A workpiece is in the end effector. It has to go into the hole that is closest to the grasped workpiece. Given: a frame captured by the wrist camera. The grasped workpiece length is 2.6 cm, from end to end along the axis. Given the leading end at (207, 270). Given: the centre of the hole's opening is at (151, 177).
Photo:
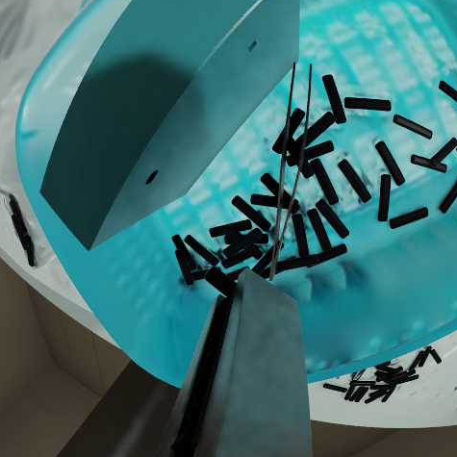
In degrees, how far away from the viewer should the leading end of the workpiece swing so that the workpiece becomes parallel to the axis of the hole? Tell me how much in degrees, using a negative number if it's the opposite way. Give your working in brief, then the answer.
If it were straight, the workpiece would be seen about 96° from end-on
It's seen about 93° from end-on
Its back end leans 96 - 93 = 3° toward the viewer, so its leading end points away from the viewer
Final answer: -3
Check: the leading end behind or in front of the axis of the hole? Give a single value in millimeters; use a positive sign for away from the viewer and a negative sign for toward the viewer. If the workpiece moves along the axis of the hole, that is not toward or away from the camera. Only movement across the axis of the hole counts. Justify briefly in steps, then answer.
Leading end at (207, 270), hole at (151, 177)
Gap along the axis ≈ 32.9 mm
Pushed straight in, it lands at (128, 196)
Its miss has a component of 4.1 px toward the viewer
Scale that way ≈ 1.0 px/mm
Offset = 4.1 / 1.0 = 4.1 mm
Final answer: -4.1
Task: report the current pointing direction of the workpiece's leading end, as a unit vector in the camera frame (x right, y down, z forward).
[-0.77, -0.63, 0.04]
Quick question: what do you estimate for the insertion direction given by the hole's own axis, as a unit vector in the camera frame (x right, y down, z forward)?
[-0.74, -0.67, -0.01]
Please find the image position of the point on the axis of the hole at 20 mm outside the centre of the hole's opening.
(197, 219)
